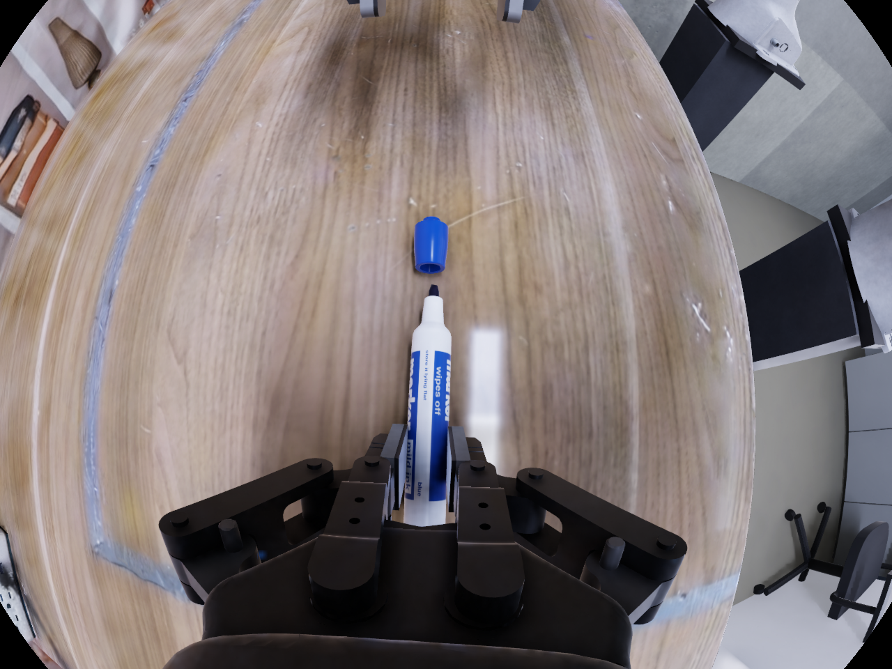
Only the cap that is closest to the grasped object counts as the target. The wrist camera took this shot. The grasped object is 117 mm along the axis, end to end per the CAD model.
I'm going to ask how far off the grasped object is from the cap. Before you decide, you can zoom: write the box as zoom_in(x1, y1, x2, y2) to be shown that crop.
zoom_in(370, 240, 500, 370)
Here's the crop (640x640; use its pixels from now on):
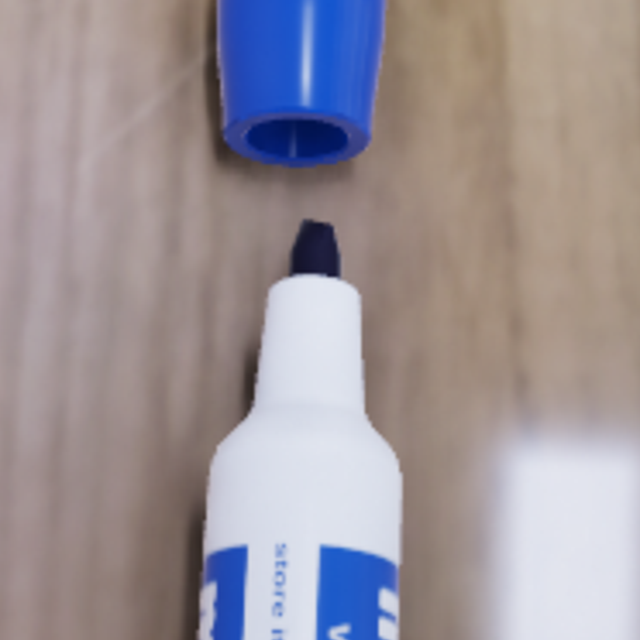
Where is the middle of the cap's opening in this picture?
(297, 140)
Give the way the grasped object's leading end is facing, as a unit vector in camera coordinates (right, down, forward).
[0.03, -0.96, 0.29]
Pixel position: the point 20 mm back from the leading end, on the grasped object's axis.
(303, 403)
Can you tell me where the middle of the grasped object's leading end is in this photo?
(312, 214)
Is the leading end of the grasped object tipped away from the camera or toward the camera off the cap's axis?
away
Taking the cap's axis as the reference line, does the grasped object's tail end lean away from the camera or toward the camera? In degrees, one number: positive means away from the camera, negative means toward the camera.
-4
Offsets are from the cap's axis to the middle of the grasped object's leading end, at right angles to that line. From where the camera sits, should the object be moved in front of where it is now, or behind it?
behind
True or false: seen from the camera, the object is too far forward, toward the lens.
True
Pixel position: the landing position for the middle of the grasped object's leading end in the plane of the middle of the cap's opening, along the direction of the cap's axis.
(314, 127)
